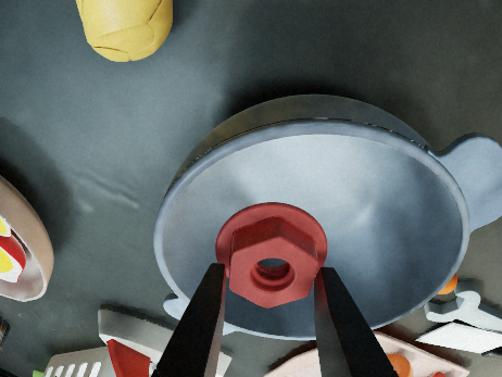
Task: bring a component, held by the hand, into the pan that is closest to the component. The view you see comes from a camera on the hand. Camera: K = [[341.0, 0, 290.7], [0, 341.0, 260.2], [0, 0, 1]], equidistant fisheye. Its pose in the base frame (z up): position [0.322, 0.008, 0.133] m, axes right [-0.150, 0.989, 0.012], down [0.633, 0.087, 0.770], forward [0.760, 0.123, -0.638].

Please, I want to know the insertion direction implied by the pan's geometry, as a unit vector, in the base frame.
[0.00, 0.00, -1.00]

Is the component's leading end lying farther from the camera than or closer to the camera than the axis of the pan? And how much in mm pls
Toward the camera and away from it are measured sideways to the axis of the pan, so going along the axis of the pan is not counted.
21.6 mm closer

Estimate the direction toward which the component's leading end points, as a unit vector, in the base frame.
[0.20, -0.03, -0.98]

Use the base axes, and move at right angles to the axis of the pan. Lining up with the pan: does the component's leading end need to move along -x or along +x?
+x

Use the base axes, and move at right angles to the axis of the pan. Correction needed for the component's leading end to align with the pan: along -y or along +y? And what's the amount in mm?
17.7 mm +y

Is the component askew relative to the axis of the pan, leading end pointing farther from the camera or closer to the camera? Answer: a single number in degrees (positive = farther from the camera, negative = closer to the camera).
11

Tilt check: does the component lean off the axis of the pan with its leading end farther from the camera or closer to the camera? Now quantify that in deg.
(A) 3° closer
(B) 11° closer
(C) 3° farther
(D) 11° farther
D

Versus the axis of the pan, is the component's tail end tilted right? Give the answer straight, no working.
yes

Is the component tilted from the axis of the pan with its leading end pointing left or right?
left

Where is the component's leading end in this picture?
[271, 249]

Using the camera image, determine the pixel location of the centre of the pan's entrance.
[313, 269]

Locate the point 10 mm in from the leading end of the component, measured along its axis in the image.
[272, 270]

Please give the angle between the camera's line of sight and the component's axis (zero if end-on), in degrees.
37

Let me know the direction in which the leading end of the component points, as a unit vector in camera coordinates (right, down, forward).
[-0.07, -0.63, 0.77]

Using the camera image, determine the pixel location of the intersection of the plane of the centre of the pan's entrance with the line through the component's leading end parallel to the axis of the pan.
[272, 230]

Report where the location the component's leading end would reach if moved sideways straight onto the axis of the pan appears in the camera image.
[315, 288]

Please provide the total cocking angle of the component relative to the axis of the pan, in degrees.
11
